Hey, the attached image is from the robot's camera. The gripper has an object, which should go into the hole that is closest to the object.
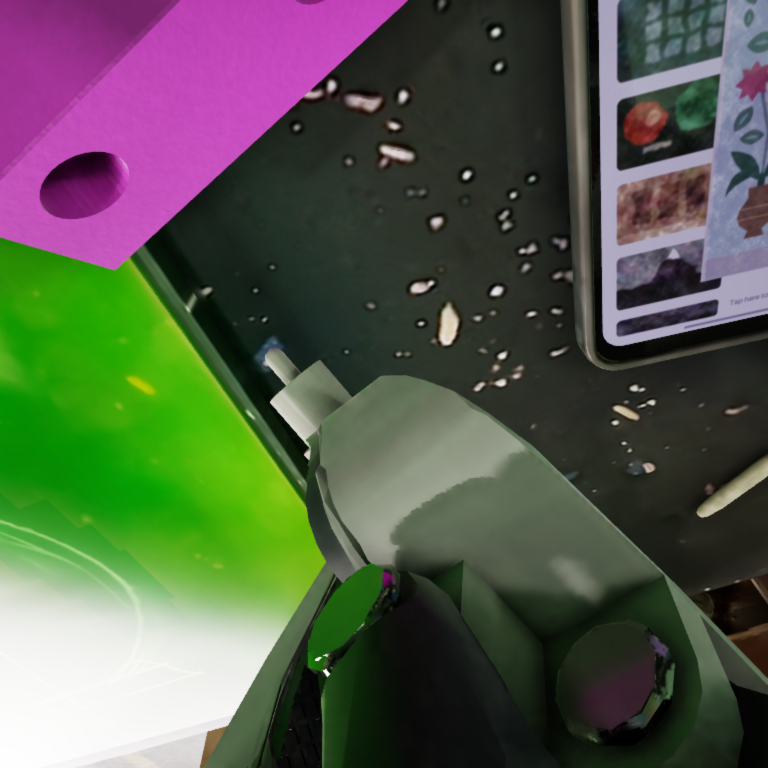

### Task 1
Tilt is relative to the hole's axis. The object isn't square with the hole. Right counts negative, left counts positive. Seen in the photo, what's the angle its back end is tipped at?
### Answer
-5°

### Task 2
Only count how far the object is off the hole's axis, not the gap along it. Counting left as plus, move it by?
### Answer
7 mm

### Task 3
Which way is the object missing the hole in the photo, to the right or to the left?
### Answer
It's missing it to the right.

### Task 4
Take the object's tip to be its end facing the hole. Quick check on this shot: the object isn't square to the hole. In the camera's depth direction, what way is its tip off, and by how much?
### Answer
Toward the camera, 8°

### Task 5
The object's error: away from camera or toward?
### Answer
Away from the camera.

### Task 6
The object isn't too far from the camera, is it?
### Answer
Yes, it is.
